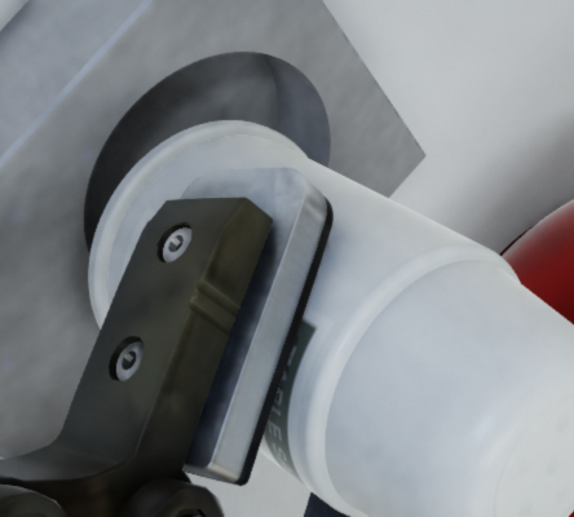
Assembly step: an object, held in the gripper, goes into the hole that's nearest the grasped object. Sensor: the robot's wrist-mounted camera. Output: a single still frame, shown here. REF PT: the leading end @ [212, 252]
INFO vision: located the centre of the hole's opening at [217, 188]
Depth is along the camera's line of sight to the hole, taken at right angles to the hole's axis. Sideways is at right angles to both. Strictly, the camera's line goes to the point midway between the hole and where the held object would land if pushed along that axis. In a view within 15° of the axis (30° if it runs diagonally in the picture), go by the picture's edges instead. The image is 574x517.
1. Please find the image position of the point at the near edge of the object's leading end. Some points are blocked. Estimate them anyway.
[121, 177]

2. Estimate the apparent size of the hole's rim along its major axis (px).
288 px

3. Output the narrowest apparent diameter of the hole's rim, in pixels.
210 px

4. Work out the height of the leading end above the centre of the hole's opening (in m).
0.0052 m

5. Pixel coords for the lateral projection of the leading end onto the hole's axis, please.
[233, 203]

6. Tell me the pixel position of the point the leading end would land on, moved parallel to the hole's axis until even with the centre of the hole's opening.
[197, 237]

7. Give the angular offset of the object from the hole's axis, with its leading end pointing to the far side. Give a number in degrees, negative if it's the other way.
7

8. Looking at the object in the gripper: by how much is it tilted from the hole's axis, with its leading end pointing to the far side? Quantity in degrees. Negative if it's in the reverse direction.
7

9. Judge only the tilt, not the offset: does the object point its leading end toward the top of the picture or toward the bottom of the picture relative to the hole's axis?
Down

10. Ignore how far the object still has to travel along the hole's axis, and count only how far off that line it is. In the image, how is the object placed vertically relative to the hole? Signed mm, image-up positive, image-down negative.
-8.4 mm

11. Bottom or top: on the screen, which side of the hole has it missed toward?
bottom

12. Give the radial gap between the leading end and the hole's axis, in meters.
0.0094 m
